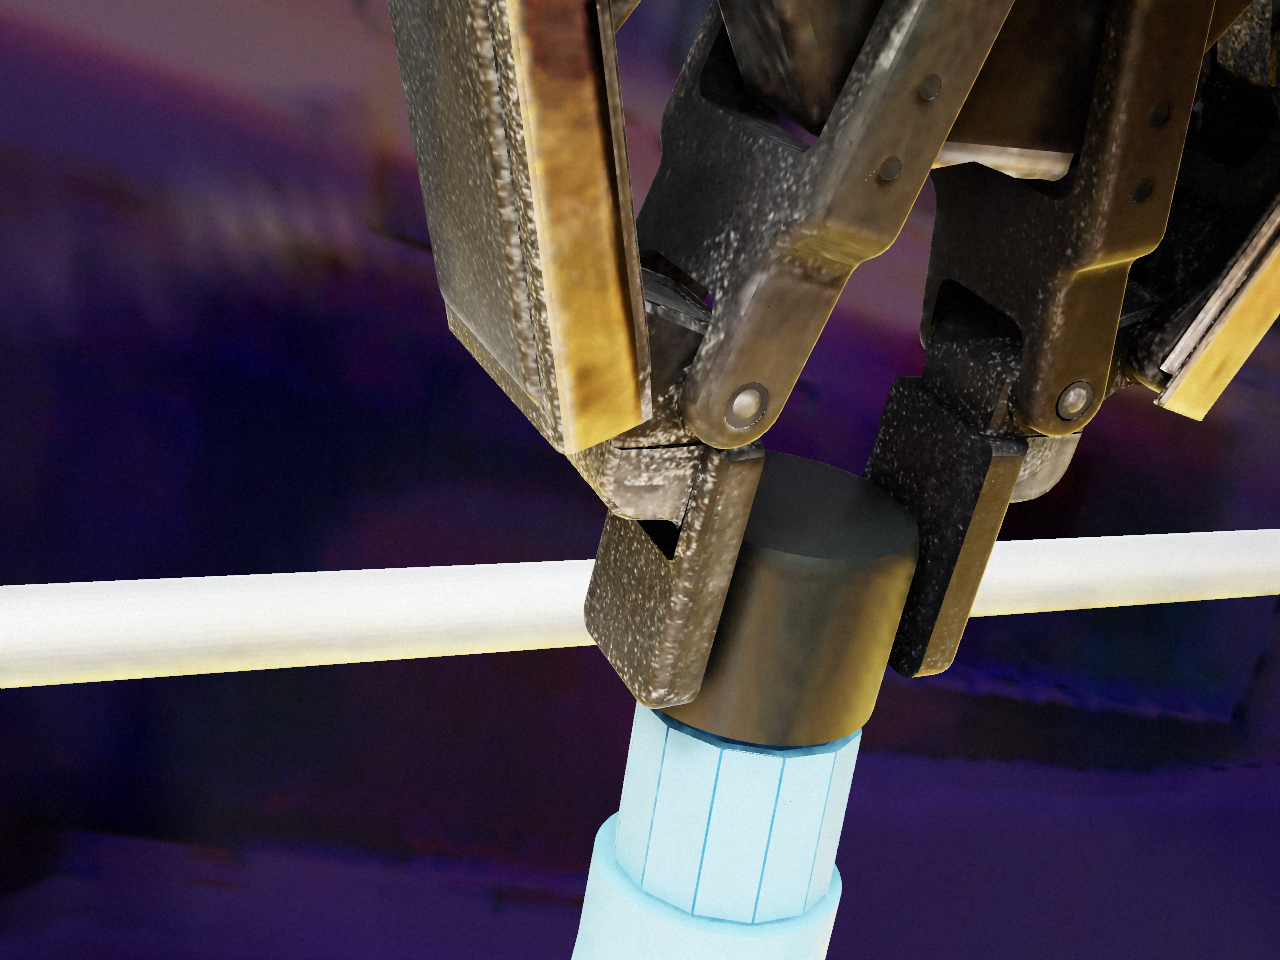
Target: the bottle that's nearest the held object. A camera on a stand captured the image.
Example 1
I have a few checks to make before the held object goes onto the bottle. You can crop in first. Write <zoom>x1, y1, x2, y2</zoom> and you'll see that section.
<zoom>510, 340, 1010, 840</zoom>
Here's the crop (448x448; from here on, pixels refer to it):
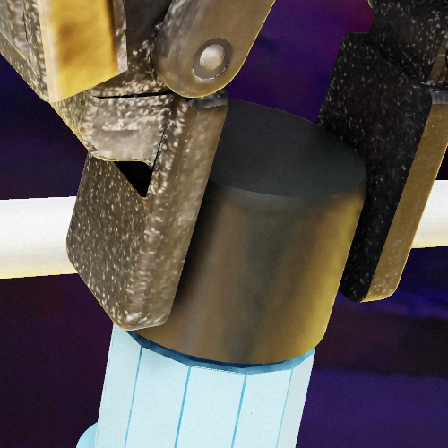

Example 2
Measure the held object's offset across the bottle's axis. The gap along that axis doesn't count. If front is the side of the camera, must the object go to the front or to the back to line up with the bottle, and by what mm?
To the front, 1 mm.

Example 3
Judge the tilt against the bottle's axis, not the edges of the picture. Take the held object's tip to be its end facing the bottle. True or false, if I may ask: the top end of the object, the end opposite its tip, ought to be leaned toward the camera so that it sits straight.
False

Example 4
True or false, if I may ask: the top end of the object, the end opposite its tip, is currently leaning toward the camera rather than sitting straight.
True

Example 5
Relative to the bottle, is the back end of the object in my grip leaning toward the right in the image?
Yes

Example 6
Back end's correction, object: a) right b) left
b

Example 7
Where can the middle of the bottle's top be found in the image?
(214, 324)

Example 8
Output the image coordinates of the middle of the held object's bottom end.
(209, 298)

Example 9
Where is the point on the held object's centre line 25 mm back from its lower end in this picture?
(242, 153)

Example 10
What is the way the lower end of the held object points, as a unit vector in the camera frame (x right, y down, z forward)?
[-0.18, 0.91, 0.37]

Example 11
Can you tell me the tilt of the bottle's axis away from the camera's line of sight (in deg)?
65°

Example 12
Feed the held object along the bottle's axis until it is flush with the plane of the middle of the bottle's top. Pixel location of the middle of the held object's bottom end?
(205, 319)
